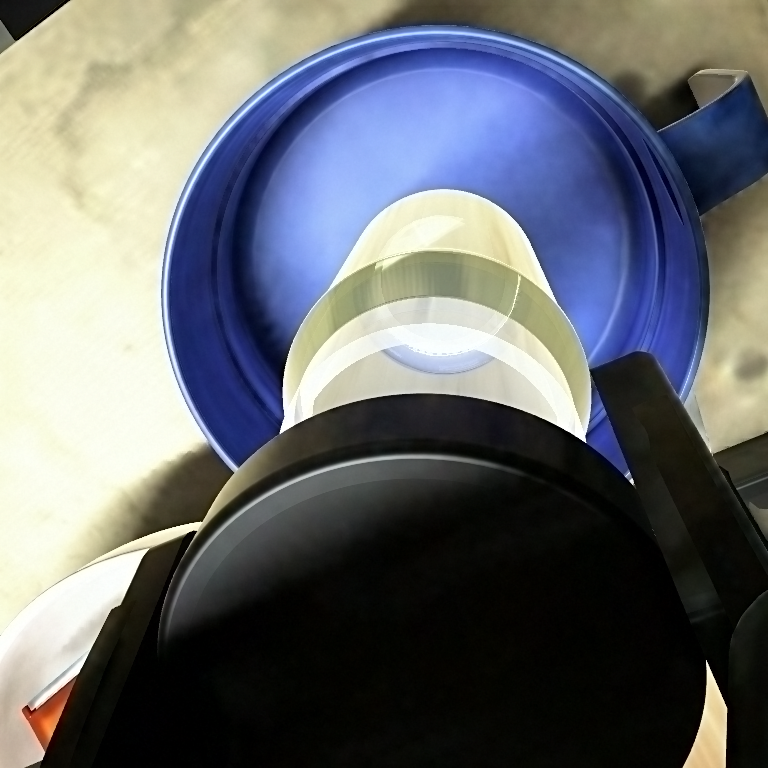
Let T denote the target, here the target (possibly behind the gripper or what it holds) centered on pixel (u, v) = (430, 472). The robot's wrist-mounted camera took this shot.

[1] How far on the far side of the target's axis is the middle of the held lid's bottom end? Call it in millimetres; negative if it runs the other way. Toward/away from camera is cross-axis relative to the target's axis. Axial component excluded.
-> 4.0

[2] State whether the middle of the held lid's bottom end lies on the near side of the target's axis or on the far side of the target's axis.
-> Far side

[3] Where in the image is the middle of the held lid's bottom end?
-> [428, 617]

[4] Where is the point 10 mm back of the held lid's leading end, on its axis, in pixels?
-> [423, 684]

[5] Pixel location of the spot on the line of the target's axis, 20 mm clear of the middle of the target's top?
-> [424, 557]

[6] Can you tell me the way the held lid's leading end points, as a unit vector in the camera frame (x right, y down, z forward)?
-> [0.09, -0.36, 0.93]

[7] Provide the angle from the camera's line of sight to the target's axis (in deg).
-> 27°

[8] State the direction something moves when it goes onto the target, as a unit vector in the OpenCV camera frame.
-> [0.08, -0.35, 0.93]

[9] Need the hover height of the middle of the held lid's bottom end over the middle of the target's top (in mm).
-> 24.8 mm

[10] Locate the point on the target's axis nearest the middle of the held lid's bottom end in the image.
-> [422, 583]

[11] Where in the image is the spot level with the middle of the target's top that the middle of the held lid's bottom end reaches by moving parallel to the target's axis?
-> [434, 500]
